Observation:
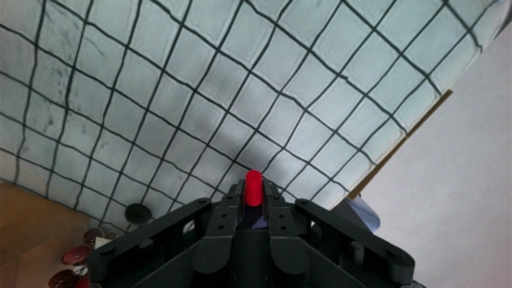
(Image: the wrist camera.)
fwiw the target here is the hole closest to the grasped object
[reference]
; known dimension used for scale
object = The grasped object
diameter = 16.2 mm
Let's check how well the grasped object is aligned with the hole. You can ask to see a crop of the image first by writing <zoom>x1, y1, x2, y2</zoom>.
<zoom>220, 140, 320, 240</zoom>
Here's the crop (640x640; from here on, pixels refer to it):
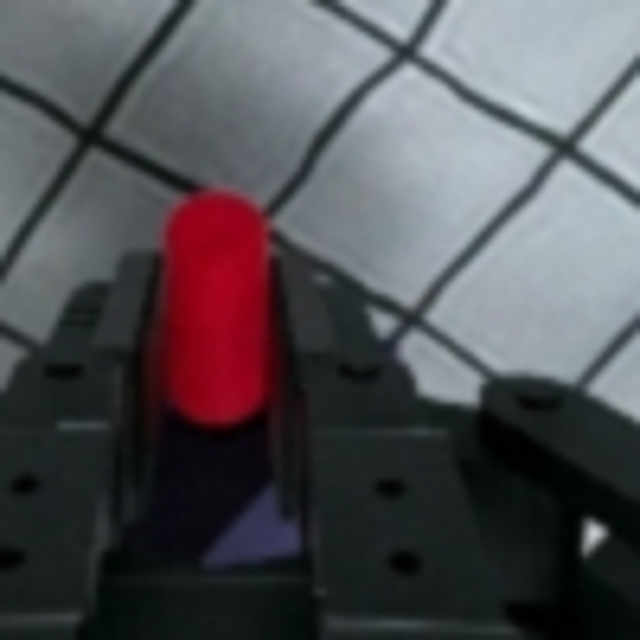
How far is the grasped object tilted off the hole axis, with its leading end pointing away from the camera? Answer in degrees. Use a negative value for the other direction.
16
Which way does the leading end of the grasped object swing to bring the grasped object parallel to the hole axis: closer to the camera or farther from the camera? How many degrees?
Closer, 16°
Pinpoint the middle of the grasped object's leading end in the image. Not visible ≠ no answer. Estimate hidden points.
[218, 381]
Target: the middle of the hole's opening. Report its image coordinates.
[223, 397]
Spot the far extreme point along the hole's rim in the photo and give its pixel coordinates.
[221, 360]
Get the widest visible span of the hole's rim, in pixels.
114 px
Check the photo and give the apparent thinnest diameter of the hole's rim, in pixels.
78 px
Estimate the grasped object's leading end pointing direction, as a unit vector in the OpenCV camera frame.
[0.00, 0.82, 0.57]
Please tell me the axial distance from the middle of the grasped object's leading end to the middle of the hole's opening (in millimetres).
6 mm
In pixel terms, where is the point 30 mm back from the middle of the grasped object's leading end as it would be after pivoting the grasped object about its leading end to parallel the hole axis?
[210, 219]
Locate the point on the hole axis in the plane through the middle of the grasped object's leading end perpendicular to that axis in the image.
[222, 369]
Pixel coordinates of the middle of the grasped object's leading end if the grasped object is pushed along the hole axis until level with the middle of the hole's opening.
[219, 408]
